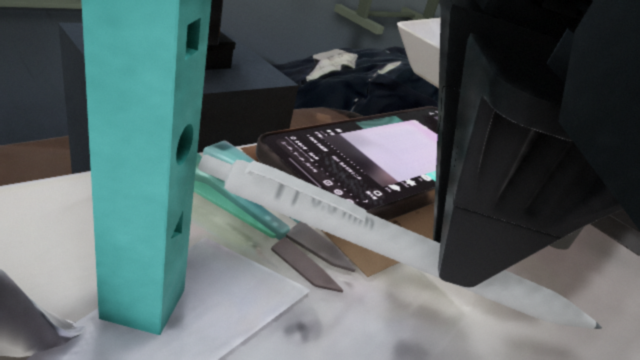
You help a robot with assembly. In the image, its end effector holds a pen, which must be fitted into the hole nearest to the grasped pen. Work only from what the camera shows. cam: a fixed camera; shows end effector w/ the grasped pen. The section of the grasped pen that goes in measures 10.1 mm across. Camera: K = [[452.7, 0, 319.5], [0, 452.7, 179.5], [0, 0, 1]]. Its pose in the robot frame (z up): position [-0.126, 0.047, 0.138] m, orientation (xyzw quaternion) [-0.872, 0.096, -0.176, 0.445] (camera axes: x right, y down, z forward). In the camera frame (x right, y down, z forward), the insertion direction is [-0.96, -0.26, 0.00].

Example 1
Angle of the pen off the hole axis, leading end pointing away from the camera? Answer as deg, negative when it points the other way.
-9

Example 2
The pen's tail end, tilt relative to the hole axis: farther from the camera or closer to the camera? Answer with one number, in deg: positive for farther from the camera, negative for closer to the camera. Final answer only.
+9

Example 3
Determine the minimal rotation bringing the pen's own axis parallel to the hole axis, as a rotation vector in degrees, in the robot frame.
[-5, -10, -3]

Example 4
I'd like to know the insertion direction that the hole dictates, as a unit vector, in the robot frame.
[-0.88, 0.47, 0.00]

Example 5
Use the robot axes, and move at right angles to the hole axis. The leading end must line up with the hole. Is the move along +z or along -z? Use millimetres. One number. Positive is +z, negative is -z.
+7

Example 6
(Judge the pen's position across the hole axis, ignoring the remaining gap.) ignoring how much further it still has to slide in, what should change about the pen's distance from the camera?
make it closer

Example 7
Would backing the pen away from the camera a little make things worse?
Yes

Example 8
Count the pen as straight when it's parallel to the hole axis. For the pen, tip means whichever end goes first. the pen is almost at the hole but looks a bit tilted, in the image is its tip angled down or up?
its tip is angled up.

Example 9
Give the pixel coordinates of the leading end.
(200, 161)

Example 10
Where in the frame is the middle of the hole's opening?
(185, 144)

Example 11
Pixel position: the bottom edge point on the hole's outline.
(179, 165)

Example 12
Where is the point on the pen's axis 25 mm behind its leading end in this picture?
(280, 195)

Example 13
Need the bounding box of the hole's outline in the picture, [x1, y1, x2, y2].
[176, 123, 193, 165]

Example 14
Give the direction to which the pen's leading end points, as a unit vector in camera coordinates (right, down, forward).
[-0.91, -0.39, -0.15]

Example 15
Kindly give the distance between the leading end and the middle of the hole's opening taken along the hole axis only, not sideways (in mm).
3

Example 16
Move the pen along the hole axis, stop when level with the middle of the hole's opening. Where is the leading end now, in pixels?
(189, 158)
